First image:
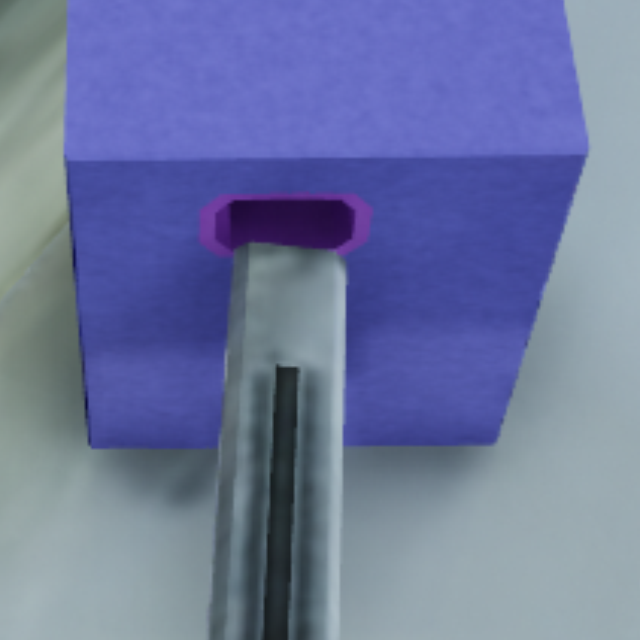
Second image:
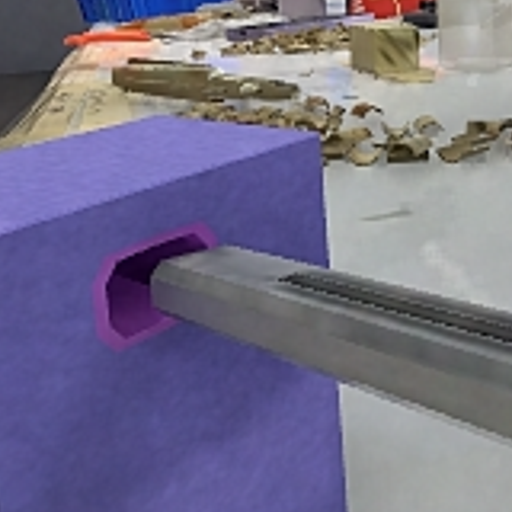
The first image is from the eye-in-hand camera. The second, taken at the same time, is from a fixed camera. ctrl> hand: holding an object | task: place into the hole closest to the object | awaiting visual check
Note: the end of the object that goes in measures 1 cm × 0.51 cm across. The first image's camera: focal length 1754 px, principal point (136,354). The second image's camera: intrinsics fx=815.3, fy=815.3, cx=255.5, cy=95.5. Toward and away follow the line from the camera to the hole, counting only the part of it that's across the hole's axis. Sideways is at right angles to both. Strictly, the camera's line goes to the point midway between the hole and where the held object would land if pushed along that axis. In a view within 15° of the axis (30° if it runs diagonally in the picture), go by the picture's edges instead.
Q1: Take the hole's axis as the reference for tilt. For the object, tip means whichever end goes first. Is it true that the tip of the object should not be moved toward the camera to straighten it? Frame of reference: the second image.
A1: No

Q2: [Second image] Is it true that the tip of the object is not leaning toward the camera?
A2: Yes

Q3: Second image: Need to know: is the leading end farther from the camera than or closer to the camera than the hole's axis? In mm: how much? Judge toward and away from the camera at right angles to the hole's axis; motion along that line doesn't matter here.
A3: 1 mm closer

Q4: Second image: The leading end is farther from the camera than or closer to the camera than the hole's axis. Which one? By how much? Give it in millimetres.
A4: 1 mm closer

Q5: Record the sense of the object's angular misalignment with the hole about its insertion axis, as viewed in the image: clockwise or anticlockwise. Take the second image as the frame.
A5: clockwise

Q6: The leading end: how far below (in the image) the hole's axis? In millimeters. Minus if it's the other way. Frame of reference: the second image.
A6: -1

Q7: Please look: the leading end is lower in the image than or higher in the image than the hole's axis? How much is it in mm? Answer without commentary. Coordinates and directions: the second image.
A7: 1 mm higher
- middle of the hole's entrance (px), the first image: (284,225)
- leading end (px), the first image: (288,263)
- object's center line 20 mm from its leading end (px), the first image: (280,451)
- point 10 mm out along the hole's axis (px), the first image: (289,315)
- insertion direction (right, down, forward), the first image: [0.00, -0.85, 0.53]
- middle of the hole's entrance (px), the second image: (160,283)
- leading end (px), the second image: (196,278)
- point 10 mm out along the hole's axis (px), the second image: (230,306)
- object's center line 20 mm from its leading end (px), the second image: (350,325)
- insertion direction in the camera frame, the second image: [-0.71, -0.05, 0.70]
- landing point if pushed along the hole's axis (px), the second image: (159,267)
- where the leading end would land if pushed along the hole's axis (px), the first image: (286,214)
